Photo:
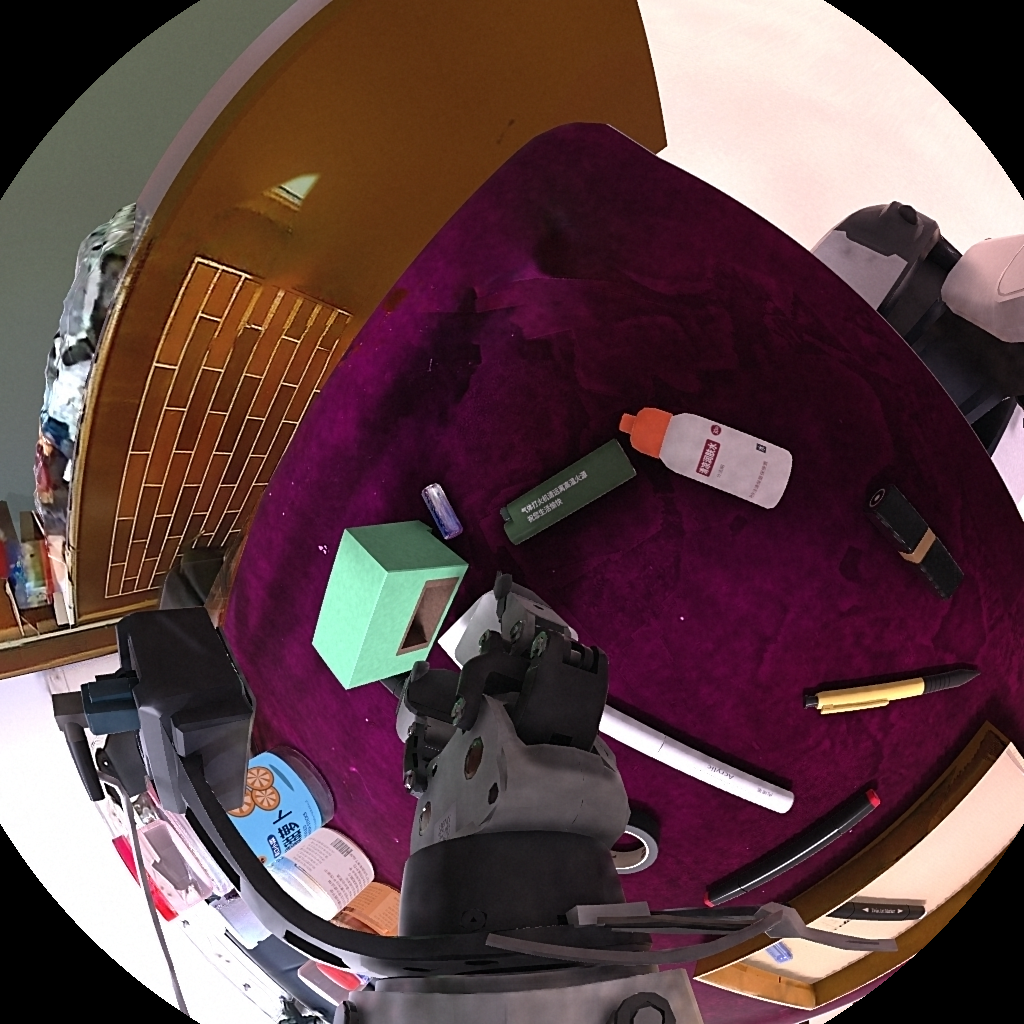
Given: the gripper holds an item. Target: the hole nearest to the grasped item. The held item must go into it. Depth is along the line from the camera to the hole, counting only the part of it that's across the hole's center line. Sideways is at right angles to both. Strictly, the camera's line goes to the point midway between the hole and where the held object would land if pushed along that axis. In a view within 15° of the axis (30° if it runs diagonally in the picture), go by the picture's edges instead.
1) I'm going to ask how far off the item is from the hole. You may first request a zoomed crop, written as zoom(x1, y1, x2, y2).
zoom(320, 480, 560, 720)
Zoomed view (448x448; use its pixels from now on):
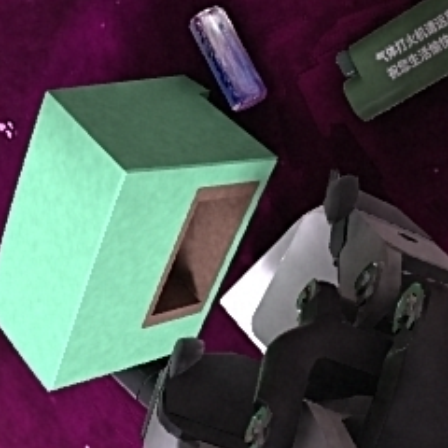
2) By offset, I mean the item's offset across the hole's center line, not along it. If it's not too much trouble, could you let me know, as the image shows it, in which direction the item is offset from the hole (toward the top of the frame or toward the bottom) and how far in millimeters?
Toward the top of the frame, 18.4 mm
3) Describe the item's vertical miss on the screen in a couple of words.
Too far up
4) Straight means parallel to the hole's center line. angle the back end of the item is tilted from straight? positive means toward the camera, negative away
-4°
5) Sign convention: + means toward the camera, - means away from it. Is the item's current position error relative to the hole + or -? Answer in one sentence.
The error is +.
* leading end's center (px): (298, 261)
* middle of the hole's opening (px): (199, 256)
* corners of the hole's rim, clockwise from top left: (198, 201), (249, 194), (201, 302), (151, 316)
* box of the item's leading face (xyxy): [246, 197, 350, 324]
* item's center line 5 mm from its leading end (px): (311, 271)
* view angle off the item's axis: 70 degrees
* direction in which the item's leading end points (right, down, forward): [-0.76, -0.49, 0.42]
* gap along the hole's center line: 33.6 mm
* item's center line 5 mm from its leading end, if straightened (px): (311, 271)
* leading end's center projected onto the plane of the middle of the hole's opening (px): (219, 193)
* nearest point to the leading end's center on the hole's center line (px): (272, 323)
